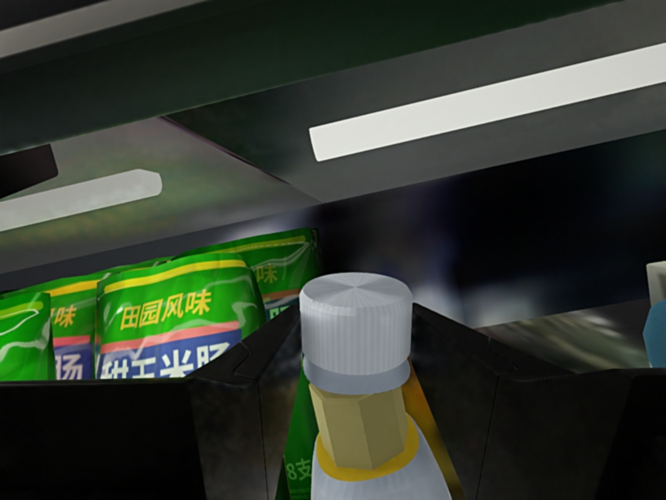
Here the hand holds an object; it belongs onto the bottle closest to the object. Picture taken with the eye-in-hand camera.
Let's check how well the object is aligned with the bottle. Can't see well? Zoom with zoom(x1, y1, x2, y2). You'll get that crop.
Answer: zoom(240, 220, 450, 430)
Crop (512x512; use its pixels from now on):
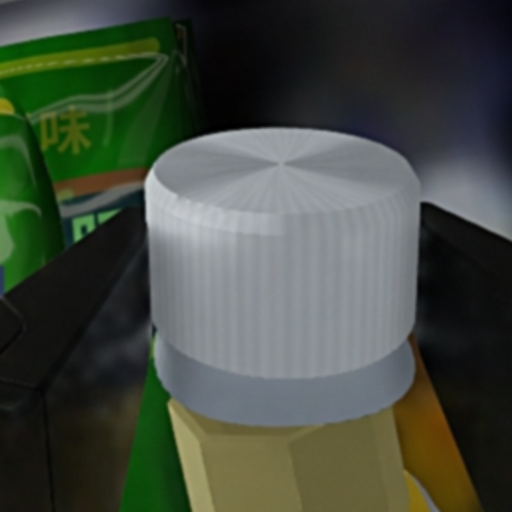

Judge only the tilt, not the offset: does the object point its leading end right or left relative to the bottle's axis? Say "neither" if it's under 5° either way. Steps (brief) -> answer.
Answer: Leading end at [280, 340]
20 mm back along its center line: [281, 208]
If it were straight, that would be at [252, 206]
The difference has a component of 27.1 px right
At about 7.22 px/mm, that's 27.1 / 7.22 = 3.8 mm
Its rear end leans asin(3.8 / 20) = 11° that way, so its leading end points left
Answer: Left

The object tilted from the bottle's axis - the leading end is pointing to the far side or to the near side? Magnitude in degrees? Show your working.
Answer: If it were straight, the object would be seen about 64° from end-on
It's seen about 58° from end-on
Its rear end leans 64 - 58 = 6° to the near side, so its leading end points to the far side
Answer: 6° to the far side
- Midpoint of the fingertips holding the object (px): [264, 239]
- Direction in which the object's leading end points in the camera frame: [0.01, 0.98, 0.21]
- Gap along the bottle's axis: 5.6 mm
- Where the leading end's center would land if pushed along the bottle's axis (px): [288, 377]
